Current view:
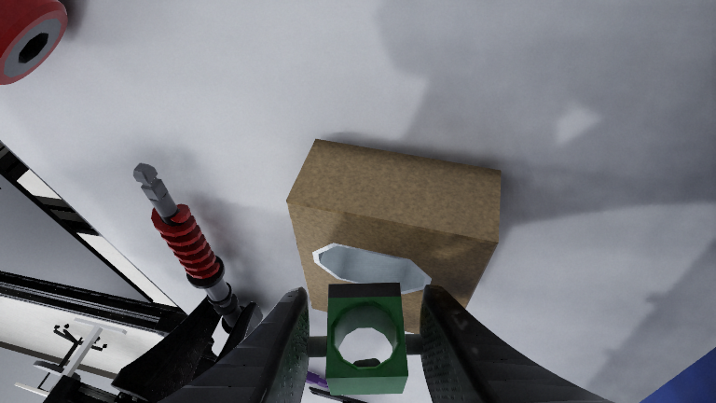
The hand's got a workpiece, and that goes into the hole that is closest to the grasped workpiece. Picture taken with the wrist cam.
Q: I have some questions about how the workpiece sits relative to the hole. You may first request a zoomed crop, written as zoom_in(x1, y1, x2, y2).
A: zoom_in(290, 143, 550, 403)
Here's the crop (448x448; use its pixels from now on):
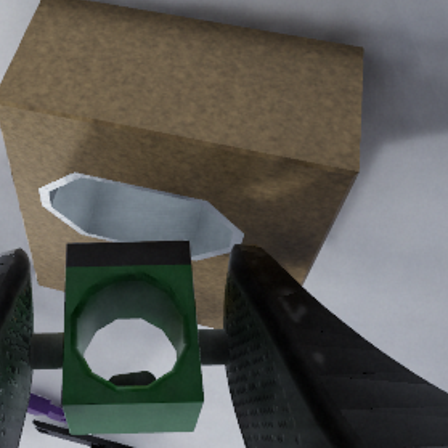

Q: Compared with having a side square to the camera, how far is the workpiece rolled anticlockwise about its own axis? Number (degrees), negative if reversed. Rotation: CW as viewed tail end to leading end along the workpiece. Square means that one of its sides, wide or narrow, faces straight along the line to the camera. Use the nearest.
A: -1

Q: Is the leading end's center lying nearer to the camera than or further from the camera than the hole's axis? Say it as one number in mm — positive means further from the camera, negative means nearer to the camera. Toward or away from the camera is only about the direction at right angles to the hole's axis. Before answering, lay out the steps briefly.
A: Leading end at (127, 264), hole at (138, 219)
Gap along the axis ≈ 10.0 mm
Pushed straight in, it lands at (140, 218)
Its miss has a component of 0.8 px nearer to the camera
Scale that way ≈ 2.41 px/mm
Offset = 0.8 / 2.41 = 0.3 mm
Answer: -0.3

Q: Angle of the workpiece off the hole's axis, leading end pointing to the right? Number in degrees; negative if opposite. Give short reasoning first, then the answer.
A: Leading end at (127, 264)
20 mm back along its center line: (131, 373)
If it were straight, that would be at (100, 369)
The difference has a component of 31.2 px to the right
At about 5.86 px/mm, that's 31.2 / 5.86 = 5.3 mm
Its tail end leans asin(5.3 / 20) = 15° that way, so its leading end points to the left
Answer: -15
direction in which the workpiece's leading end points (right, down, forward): [-0.02, -0.78, 0.62]
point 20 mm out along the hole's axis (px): (113, 314)
